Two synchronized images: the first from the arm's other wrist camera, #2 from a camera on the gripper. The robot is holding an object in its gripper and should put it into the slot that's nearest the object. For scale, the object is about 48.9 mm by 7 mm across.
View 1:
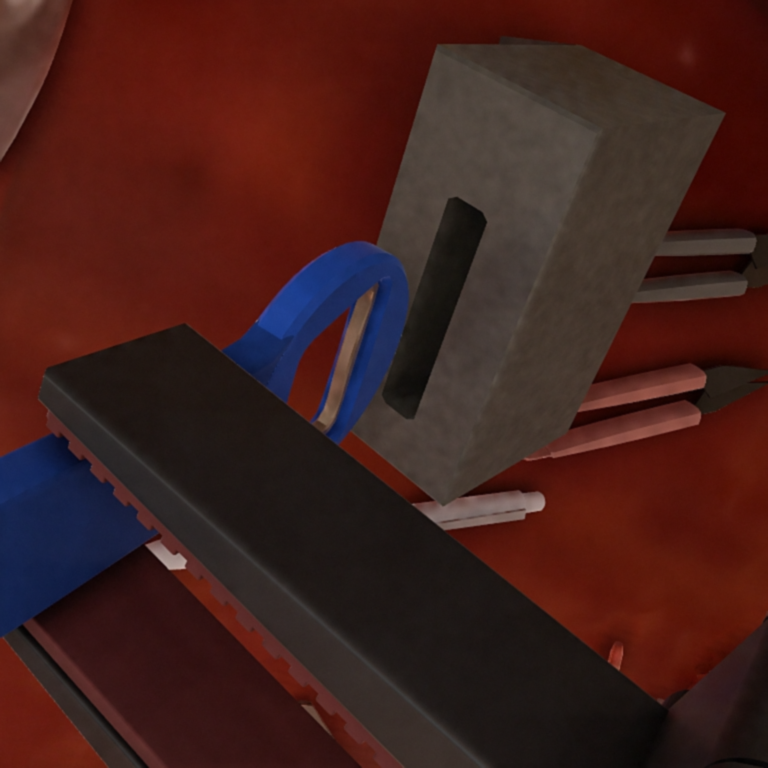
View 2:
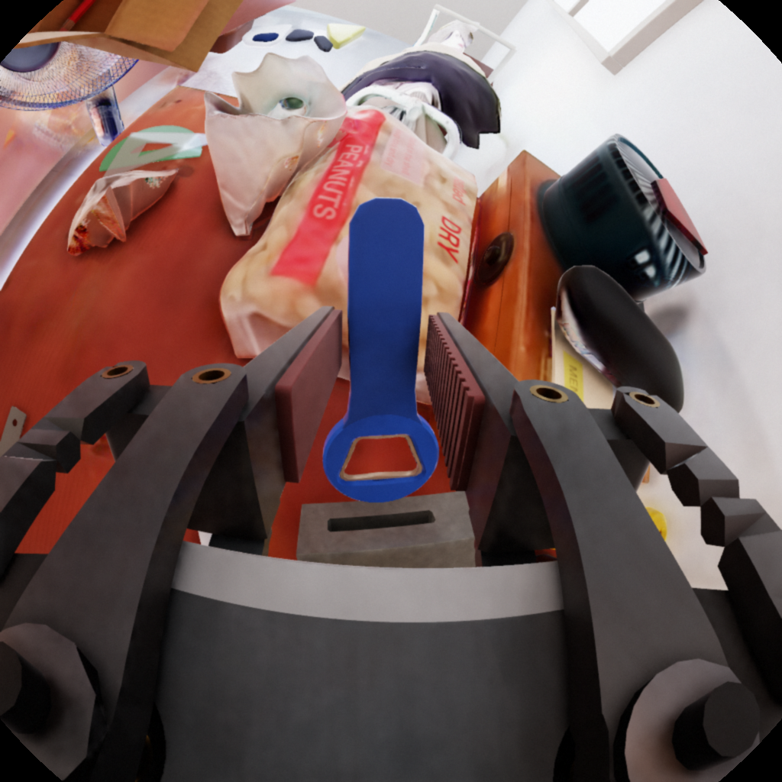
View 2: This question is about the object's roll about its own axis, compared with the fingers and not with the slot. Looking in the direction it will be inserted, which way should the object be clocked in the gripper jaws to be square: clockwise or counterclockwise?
Clockwise
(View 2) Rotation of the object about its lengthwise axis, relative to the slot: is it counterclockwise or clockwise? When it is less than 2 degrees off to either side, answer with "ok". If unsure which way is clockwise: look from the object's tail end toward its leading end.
ok
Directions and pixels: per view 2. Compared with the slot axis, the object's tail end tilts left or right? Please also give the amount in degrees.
2 degrees right
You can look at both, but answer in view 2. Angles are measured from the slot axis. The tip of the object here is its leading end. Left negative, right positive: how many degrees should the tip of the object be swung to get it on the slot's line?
2°
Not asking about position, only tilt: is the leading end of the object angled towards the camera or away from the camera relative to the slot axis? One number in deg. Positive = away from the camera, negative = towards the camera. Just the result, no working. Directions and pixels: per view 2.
9
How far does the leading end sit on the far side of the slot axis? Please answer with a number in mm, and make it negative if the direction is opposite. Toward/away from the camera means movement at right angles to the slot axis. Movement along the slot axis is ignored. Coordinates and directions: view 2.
0
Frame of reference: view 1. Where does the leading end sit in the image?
(388,330)
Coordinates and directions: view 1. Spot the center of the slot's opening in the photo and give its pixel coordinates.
(430,315)
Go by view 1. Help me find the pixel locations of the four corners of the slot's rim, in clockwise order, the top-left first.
(450,192), (489,216), (412,423), (380,398)
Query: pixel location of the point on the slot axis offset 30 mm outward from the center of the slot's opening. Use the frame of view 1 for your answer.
(332,348)
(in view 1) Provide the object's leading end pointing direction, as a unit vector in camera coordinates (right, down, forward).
[0.52, -0.34, 0.78]
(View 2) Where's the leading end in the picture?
(380,498)
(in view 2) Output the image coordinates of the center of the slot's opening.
(381,521)
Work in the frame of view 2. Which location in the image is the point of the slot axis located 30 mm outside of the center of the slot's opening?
(380,468)
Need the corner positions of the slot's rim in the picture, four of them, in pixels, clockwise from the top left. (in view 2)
(327,518), (431,509), (436,522), (327,531)
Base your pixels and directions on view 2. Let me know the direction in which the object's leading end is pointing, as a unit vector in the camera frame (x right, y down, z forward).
[-0.03, 0.89, 0.46]
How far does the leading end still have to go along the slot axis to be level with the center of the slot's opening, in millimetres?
14 mm
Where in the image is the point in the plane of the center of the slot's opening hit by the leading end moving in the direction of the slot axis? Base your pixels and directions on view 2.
(381,521)
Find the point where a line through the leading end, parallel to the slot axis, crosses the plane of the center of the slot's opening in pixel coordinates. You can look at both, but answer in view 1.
(430,316)
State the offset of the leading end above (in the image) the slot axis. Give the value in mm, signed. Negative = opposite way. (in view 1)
0
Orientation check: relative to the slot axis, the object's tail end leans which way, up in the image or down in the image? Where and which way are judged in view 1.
Down
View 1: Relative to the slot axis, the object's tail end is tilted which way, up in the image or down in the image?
Down
